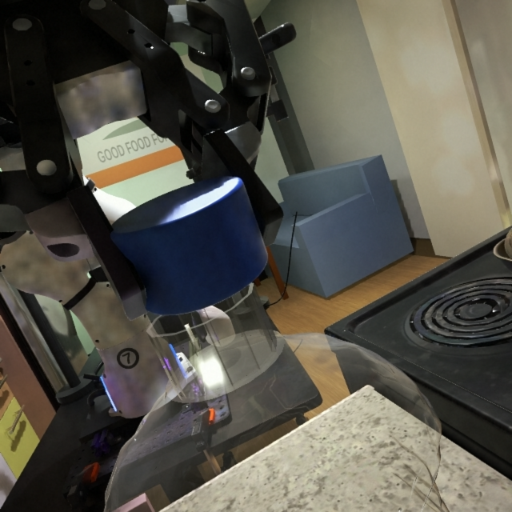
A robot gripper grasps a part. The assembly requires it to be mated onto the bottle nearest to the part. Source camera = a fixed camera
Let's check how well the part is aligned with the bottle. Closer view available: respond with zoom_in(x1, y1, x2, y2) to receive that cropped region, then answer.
zoom_in(90, 170, 310, 390)
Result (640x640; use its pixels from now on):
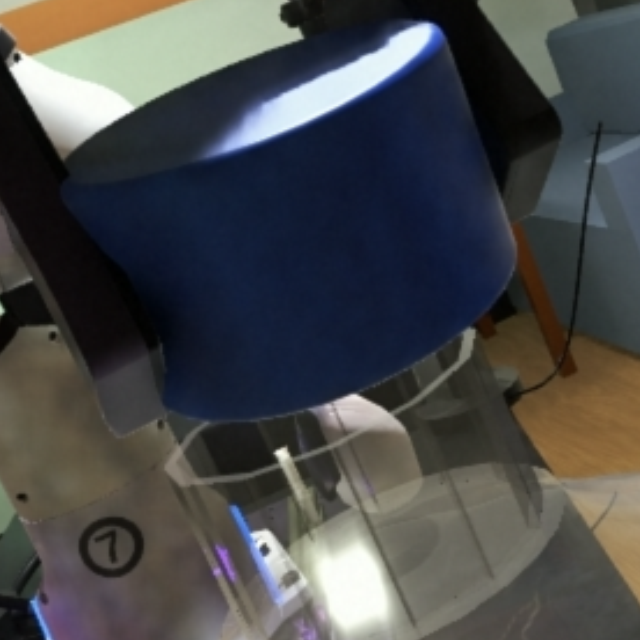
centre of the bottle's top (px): x=322, y=397
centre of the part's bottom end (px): x=337, y=315
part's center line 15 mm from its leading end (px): x=286, y=193
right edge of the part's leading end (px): x=511, y=239
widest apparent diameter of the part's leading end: 389 px
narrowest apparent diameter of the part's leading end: 149 px
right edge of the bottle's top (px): x=474, y=328
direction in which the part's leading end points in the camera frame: [0.32, 0.87, 0.37]
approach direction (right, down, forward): [0.37, 0.91, 0.20]
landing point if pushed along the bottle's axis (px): x=363, y=373
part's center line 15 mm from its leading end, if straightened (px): x=282, y=189

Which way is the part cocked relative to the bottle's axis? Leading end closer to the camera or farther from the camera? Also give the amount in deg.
10° farther

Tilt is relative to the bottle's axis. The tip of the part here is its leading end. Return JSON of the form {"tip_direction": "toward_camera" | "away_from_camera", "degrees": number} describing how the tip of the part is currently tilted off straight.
{"tip_direction": "away_from_camera", "degrees": 10}

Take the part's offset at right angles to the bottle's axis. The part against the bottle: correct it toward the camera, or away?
toward the camera

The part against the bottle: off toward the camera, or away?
away
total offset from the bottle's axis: 5 mm
